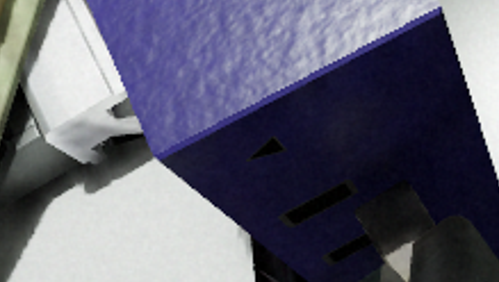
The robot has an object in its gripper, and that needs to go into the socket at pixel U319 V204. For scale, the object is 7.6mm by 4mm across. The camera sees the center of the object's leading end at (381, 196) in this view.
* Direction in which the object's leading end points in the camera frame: [-0.53, -0.82, 0.20]
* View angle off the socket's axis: 68°
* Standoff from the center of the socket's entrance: 3.2 mm
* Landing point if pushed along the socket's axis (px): (369, 174)
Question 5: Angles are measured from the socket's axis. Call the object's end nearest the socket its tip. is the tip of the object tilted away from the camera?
no
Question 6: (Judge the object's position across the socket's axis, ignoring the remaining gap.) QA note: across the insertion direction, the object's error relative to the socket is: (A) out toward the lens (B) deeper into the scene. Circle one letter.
A
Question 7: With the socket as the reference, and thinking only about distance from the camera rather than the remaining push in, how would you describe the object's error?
Closer to the camera than the target
